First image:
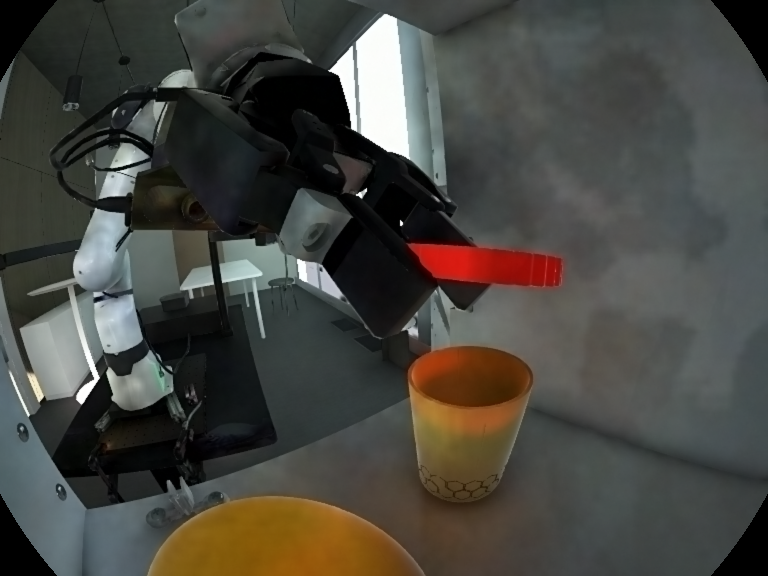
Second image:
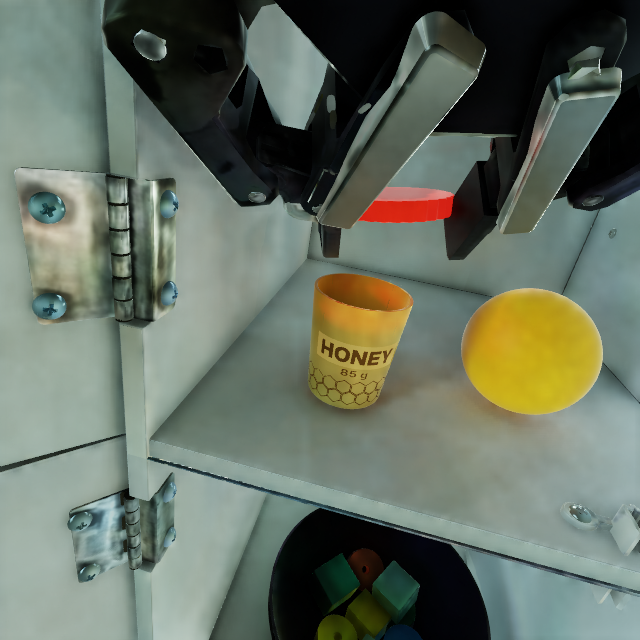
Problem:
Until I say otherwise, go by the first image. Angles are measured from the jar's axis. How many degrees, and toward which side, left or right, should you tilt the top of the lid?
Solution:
5 degrees, left

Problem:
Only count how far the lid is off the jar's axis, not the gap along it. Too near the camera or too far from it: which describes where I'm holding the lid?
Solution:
Too near the camera.

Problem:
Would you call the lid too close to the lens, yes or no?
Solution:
Yes

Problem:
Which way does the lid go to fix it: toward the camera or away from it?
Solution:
Away from the camera, 5.3 mm.

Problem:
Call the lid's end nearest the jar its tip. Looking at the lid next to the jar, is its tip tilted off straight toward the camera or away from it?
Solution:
Its tip is tilted off toward the camera.

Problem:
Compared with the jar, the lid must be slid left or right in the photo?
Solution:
Left

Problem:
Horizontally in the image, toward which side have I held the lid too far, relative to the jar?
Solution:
The right.
